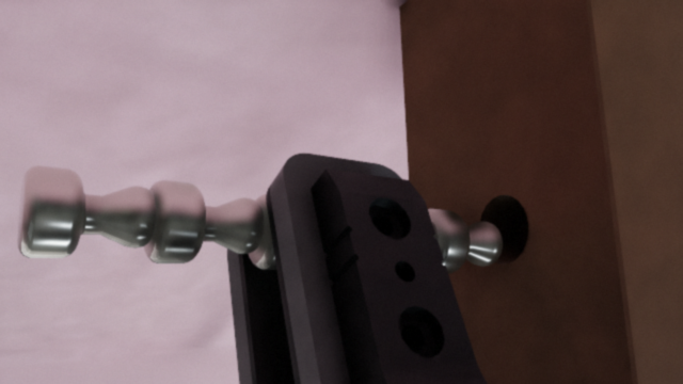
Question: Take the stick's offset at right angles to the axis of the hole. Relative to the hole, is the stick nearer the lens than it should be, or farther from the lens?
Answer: Nearer

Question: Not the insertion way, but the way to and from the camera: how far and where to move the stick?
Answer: 1.9 mm farther from the camera

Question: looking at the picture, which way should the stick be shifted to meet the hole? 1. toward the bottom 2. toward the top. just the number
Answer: 2

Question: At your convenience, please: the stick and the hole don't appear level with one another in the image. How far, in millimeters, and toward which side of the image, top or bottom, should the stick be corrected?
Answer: Toward the top, 3.0 mm

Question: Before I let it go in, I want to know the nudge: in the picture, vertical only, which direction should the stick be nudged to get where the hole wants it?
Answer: Up

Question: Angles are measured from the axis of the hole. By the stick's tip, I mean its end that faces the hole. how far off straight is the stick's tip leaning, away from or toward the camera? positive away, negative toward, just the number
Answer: +1.9°

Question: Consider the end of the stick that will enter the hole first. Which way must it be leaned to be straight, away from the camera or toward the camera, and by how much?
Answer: Toward the camera, 1.9°
